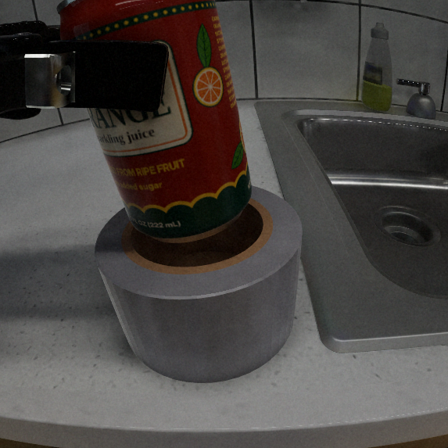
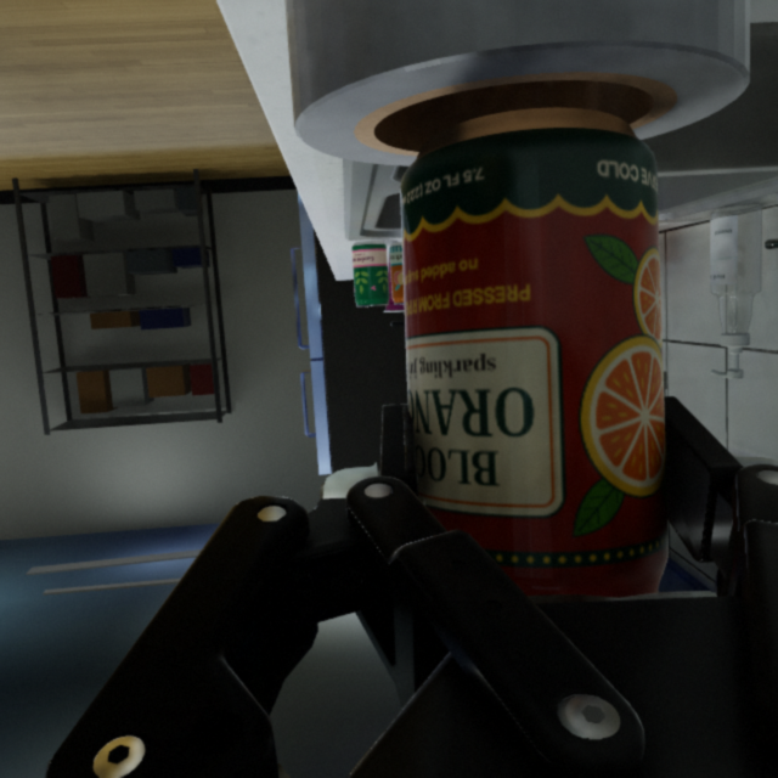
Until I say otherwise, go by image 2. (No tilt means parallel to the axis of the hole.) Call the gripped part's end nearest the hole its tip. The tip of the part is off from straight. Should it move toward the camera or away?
toward

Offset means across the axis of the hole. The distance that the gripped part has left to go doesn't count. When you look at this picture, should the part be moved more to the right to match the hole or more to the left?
left
